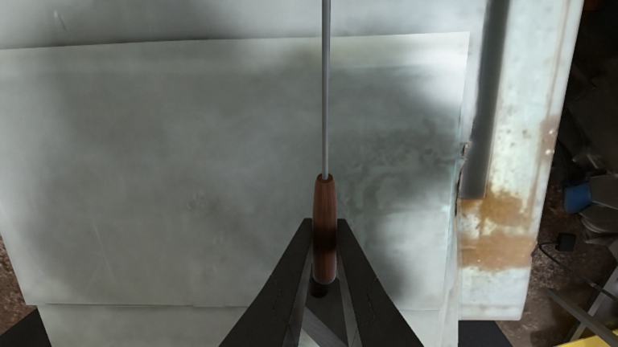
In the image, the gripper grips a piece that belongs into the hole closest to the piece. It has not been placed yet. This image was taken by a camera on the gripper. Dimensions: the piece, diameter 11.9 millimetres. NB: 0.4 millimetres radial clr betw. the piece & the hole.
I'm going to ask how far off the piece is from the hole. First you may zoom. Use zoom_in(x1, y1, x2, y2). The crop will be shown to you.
zoom_in(250, 200, 360, 310)
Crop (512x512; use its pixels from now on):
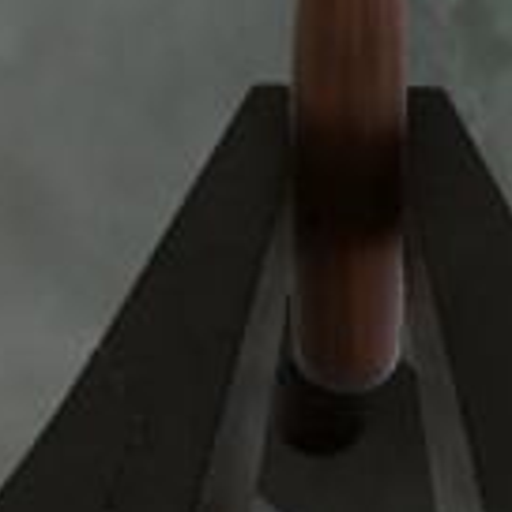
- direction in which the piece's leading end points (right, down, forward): [0.03, 0.76, 0.65]
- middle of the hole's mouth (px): [318, 402]
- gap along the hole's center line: 12 mm
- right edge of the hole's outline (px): [372, 402]
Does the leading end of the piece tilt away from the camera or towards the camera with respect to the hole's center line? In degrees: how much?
towards, 3°
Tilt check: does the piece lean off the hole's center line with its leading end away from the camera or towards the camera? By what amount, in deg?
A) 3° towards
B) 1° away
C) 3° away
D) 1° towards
A
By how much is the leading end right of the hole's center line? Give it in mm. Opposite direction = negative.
3
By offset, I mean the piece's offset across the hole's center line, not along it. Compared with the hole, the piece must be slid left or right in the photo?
Left
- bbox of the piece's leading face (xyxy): [296, 309, 396, 400]
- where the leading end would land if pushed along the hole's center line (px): [345, 402]
